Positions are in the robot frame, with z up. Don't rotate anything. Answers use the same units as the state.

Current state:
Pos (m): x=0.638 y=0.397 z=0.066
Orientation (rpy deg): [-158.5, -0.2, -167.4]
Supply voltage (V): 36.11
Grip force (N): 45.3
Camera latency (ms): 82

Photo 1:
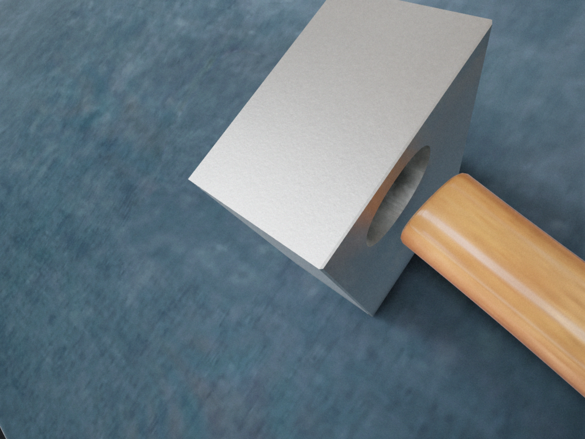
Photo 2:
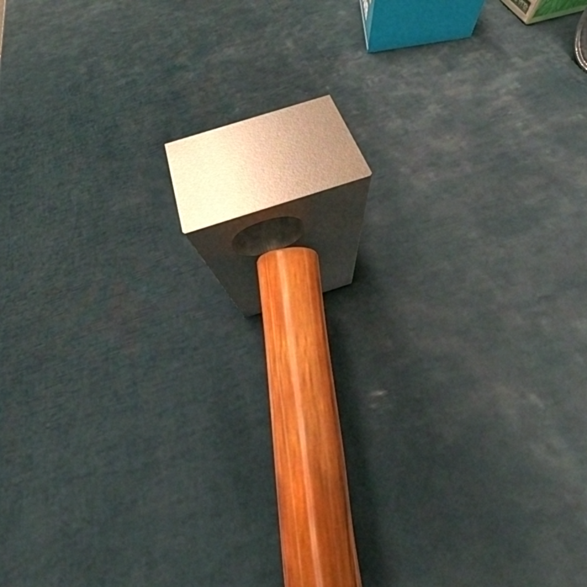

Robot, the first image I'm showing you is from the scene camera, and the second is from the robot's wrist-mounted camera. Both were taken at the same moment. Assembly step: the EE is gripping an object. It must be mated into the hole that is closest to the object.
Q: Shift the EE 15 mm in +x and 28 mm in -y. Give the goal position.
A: x=0.653 y=0.369 z=0.066
